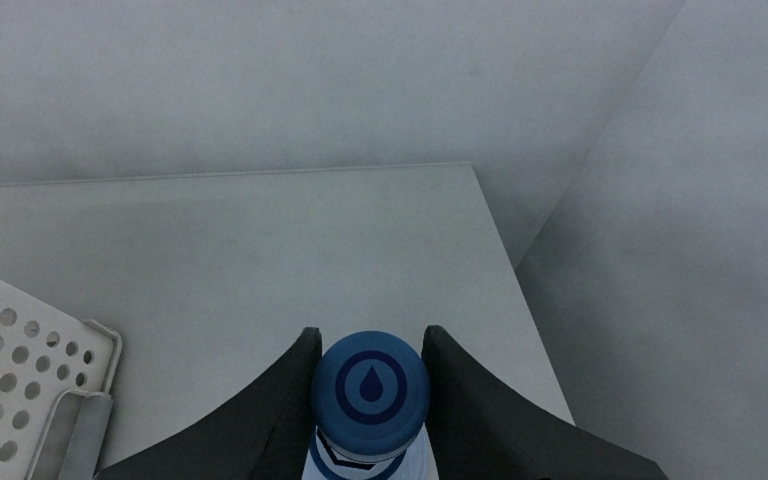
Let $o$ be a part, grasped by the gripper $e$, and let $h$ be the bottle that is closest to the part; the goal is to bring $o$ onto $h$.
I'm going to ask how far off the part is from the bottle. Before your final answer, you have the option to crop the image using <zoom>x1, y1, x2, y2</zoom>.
<zoom>220, 240, 460, 480</zoom>
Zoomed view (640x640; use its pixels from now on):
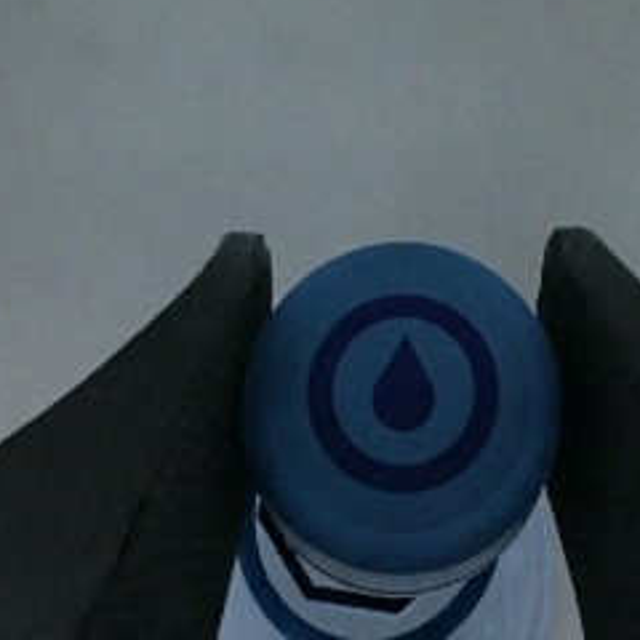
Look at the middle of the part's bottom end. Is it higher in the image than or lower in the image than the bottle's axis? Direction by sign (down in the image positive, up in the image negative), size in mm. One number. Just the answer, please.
-4
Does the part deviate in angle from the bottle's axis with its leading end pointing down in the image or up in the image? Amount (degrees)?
1° down
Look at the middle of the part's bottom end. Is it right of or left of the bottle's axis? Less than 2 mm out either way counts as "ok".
Right
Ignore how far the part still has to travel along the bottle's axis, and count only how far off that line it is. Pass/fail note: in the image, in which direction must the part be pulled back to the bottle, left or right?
Left
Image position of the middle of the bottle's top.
[370, 482]
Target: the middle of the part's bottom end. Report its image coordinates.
[400, 424]
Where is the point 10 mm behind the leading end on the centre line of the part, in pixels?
[402, 397]
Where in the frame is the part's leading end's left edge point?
[251, 422]
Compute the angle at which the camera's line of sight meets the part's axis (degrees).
14
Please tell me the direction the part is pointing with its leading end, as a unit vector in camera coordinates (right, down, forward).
[-0.05, 0.61, 0.79]
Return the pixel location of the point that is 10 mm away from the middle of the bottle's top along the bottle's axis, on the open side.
[370, 463]
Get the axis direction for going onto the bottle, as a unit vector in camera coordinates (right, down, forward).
[-0.05, 0.60, 0.80]
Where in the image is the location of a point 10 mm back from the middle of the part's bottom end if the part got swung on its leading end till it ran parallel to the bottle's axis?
[402, 399]
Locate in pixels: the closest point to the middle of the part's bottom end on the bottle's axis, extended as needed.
[370, 461]
